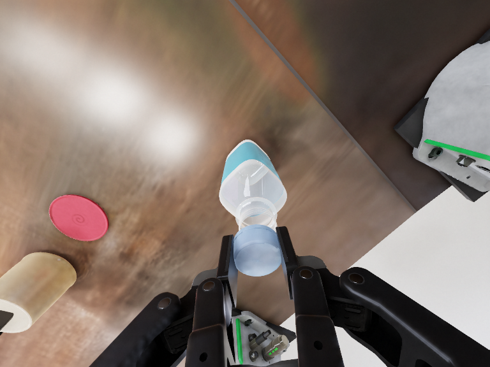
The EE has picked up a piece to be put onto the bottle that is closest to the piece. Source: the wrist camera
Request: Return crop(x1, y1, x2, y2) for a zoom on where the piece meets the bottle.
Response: crop(210, 180, 310, 280)
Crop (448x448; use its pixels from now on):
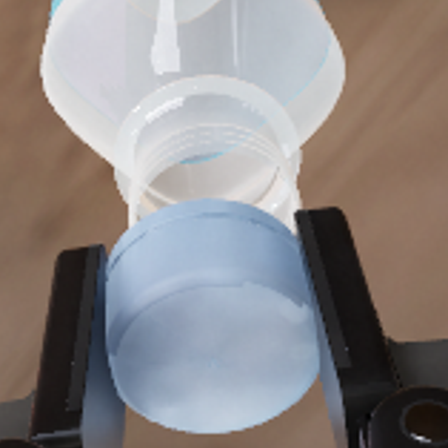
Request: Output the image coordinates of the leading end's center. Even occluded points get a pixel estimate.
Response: (206,278)
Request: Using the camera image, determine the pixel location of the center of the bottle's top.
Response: (215,219)
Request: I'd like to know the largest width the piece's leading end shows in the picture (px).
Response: 204
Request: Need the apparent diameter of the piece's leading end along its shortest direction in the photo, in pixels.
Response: 156
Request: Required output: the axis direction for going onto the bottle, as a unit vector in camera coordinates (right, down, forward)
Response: [-0.03, -0.41, 0.91]
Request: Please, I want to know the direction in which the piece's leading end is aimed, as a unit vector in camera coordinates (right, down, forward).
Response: [-0.03, -0.44, 0.90]
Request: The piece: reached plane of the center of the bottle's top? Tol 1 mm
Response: No
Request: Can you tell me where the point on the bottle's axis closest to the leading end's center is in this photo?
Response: (219,244)
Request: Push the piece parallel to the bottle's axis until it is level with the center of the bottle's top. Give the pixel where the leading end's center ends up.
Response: (202,252)
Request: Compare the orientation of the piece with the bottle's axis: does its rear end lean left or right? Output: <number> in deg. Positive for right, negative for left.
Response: -0.5
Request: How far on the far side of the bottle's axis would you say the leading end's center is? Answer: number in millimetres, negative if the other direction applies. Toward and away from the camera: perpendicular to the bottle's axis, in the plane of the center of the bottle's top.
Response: 6
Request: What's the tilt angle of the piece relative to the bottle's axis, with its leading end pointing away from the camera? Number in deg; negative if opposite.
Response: -2.2
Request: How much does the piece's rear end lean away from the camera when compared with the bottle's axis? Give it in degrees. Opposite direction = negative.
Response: 2.2
